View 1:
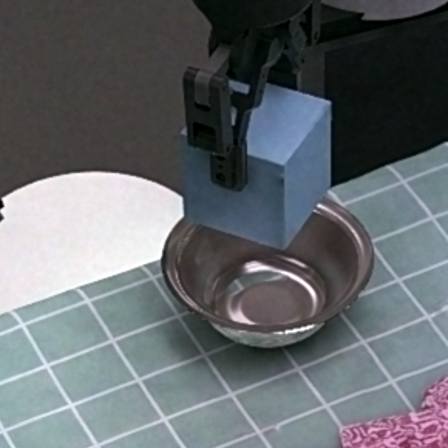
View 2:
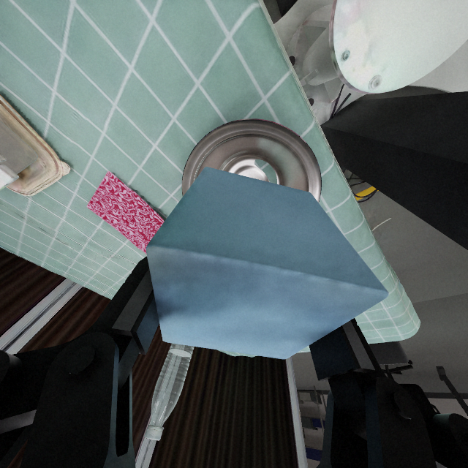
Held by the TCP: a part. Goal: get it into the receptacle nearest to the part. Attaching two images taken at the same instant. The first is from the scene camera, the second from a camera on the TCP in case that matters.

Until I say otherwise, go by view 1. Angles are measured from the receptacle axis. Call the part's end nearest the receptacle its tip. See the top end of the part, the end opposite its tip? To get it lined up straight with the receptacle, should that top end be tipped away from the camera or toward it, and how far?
Toward the camera, 3 degrees.

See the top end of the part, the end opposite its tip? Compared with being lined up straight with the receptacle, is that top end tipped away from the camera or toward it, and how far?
Away from the camera, 3 degrees.

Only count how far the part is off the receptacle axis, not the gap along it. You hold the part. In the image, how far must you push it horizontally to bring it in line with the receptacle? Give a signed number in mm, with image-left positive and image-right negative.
-5 mm
